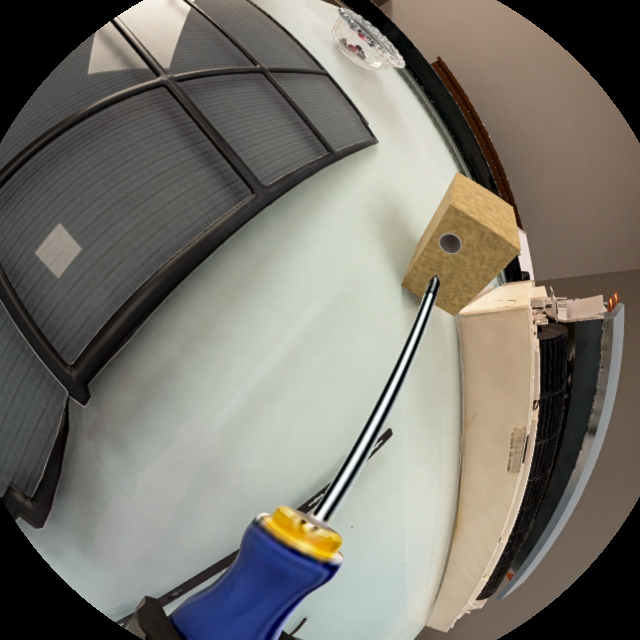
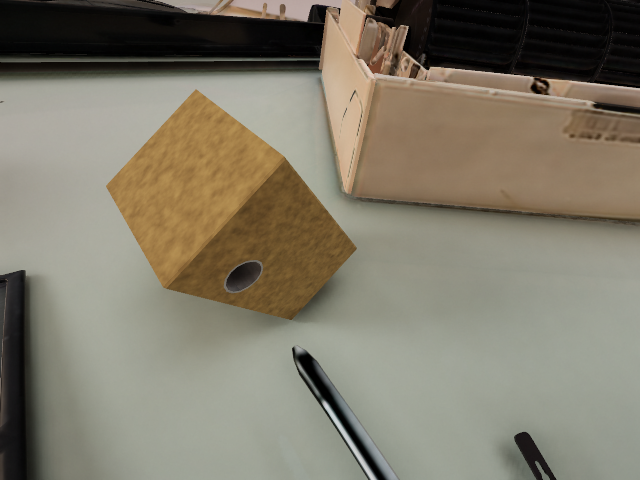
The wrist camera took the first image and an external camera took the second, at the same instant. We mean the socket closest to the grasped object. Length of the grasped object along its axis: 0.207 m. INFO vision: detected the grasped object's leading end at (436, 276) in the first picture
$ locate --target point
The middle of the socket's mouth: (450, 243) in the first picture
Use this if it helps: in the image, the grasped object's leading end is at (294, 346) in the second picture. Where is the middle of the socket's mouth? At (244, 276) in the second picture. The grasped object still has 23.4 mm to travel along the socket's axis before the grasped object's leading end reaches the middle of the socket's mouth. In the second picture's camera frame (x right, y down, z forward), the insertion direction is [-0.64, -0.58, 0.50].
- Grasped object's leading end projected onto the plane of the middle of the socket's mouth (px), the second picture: (245, 283)
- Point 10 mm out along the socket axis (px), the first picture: (447, 255)

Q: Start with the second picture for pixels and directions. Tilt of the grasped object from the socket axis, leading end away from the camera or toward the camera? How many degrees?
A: 4° away
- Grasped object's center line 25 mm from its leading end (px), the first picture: (422, 316)
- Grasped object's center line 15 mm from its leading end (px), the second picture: (330, 402)
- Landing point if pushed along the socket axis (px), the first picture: (444, 245)

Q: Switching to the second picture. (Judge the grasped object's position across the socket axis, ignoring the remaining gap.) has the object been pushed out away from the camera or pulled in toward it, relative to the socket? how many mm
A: pushed out away from the camera, 3.1 mm

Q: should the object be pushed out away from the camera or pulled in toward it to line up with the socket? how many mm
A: pulled in toward the camera, 3.1 mm
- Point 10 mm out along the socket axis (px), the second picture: (264, 301)
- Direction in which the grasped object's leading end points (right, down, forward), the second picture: [-0.56, -0.59, 0.58]

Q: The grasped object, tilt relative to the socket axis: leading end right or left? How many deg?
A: 5° right

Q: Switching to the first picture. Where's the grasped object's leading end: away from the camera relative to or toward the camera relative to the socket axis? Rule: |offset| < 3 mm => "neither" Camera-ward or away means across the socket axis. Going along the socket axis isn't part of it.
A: neither
